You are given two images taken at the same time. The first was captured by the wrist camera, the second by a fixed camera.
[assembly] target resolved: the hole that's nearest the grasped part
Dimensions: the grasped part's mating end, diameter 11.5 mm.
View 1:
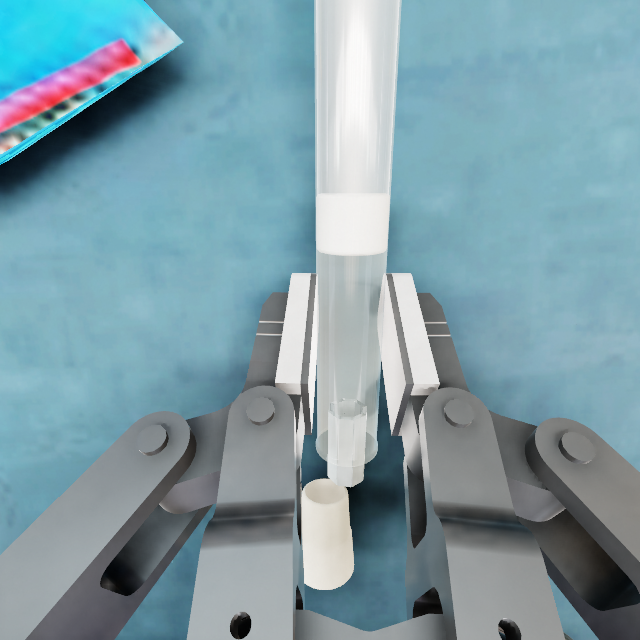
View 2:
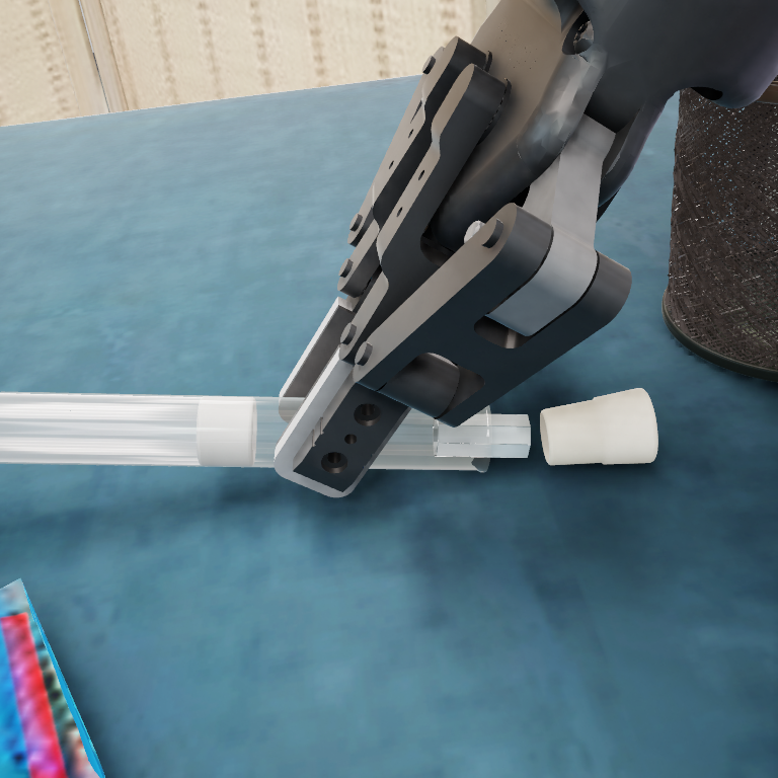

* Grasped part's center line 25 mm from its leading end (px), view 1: (347,407)
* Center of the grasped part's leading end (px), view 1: (346,473)
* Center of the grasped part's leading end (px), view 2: (525,436)
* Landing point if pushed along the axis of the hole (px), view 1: (345,484)
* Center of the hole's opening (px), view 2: (544,437)
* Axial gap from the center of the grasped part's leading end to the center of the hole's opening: 4.0 mm
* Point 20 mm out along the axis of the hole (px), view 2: (468,447)
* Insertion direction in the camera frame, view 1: [-0.01, 0.99, 0.16]
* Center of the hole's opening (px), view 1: (325,490)
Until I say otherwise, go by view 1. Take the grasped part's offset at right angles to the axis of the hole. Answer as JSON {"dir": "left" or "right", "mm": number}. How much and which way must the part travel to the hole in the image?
{"dir": "left", "mm": 6.7}
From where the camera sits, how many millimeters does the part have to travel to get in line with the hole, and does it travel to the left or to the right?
6.7 mm, to the left
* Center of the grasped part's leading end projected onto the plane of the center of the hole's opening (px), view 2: (540,434)
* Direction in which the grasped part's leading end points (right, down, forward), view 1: [0.00, 0.94, 0.33]
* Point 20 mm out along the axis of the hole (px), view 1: (325,432)
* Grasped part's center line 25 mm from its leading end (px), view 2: (433,434)
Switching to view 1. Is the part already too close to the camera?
No
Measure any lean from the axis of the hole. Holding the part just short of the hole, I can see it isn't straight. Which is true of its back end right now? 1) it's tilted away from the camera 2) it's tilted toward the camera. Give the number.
2
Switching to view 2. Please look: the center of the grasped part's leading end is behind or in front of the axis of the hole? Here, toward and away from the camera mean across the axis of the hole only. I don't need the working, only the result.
Behind
